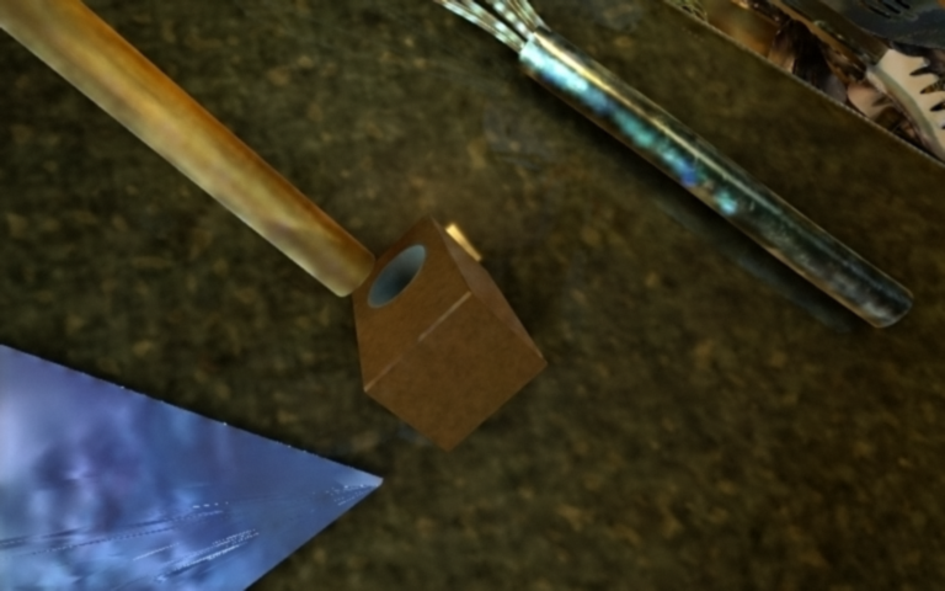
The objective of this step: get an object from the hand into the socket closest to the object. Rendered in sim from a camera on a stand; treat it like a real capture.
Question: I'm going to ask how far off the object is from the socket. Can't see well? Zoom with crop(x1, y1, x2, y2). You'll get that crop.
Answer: crop(170, 90, 480, 400)
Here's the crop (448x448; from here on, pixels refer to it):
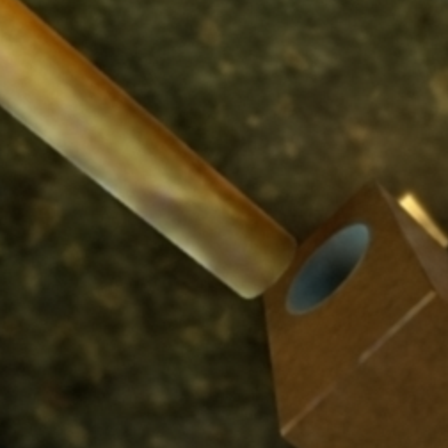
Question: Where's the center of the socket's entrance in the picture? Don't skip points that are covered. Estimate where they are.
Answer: (327, 267)
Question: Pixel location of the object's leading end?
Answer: (274, 271)
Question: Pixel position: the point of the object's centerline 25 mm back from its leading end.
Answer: (155, 173)
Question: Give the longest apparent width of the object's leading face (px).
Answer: 78
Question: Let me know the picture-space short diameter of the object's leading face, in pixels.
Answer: 27
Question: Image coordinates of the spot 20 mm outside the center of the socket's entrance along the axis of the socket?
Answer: (238, 187)
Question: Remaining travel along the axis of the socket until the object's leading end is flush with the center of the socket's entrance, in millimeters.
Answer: 4.9 mm
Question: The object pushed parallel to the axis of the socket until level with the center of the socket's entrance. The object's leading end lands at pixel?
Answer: (295, 289)
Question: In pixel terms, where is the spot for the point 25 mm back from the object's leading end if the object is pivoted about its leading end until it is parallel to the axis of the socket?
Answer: (156, 172)
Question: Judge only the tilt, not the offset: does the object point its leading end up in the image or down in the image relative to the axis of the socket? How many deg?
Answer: 1° up
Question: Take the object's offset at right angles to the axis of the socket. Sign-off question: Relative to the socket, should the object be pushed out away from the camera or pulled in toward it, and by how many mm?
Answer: In toward the camera, 4.5 mm
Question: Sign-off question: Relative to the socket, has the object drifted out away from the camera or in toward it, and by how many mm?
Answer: Out away from the camera, 4.5 mm
